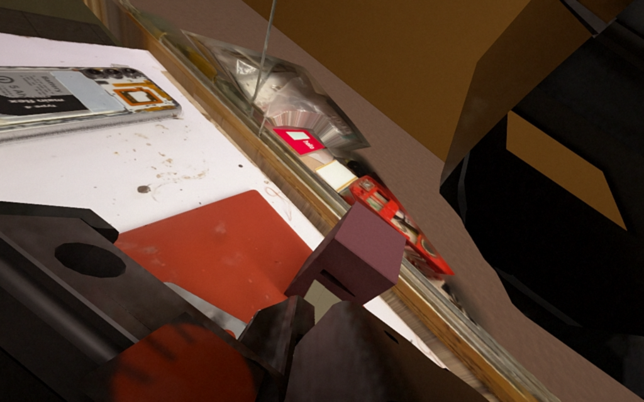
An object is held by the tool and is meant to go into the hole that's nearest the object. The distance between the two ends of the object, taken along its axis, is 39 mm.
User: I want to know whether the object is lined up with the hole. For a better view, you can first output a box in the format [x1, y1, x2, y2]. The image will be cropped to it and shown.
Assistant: [280, 240, 380, 340]
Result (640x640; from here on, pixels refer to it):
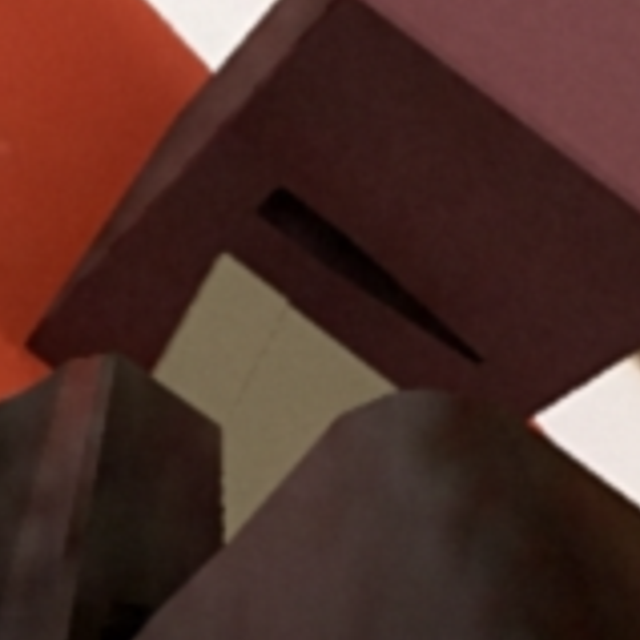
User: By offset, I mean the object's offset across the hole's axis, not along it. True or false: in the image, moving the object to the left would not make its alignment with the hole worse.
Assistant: False
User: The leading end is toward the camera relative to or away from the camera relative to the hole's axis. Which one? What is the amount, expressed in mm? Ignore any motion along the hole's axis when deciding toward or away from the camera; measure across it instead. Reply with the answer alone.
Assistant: 7 mm toward
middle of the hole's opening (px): [373, 280]
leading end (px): [319, 330]
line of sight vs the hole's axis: 53°
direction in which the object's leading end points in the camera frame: [0.40, -0.48, 0.79]
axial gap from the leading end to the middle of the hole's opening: 12 mm
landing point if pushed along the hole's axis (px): [371, 221]
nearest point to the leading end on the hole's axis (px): [323, 389]
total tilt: 1°
